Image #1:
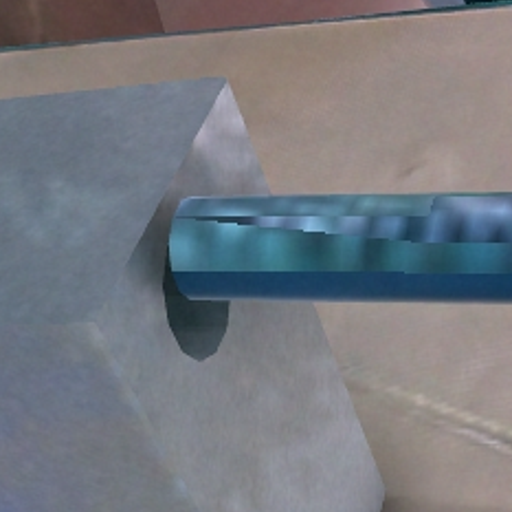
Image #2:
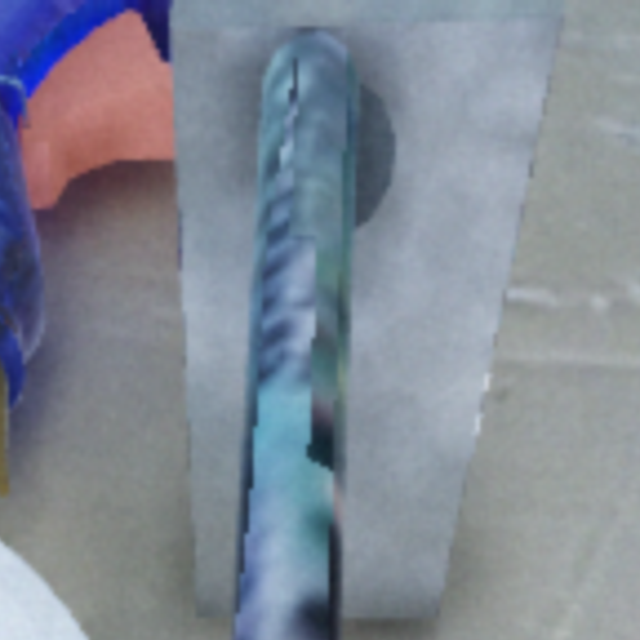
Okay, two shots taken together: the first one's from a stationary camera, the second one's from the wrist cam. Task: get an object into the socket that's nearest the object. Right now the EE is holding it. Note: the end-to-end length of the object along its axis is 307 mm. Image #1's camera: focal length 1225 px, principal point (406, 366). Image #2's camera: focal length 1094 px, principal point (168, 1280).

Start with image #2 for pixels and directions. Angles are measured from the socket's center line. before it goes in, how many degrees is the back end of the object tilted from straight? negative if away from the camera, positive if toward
-4°

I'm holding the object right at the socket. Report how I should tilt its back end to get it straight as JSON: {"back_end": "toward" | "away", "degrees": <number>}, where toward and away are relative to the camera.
{"back_end": "toward", "degrees": 4}

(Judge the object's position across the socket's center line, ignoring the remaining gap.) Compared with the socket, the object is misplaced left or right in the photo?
Left

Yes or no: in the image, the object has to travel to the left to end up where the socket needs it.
No

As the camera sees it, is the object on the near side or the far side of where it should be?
the near side

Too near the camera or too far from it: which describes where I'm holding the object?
Too near the camera.

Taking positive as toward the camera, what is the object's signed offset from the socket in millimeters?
+7.6 mm
